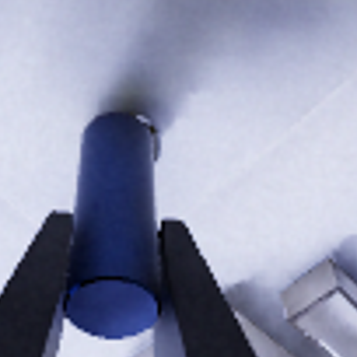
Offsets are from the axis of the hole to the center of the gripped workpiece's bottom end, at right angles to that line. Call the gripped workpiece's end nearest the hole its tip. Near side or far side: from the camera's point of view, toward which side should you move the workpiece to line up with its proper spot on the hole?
Far side

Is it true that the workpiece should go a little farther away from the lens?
Yes

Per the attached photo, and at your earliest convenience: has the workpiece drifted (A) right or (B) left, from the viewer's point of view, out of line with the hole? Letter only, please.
B

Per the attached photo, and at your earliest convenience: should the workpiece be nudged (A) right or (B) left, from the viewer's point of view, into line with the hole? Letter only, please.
A

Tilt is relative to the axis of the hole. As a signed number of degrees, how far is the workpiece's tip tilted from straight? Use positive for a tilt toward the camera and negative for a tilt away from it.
+6.0°

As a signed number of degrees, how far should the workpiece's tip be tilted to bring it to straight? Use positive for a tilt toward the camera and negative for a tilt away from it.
-6.0°
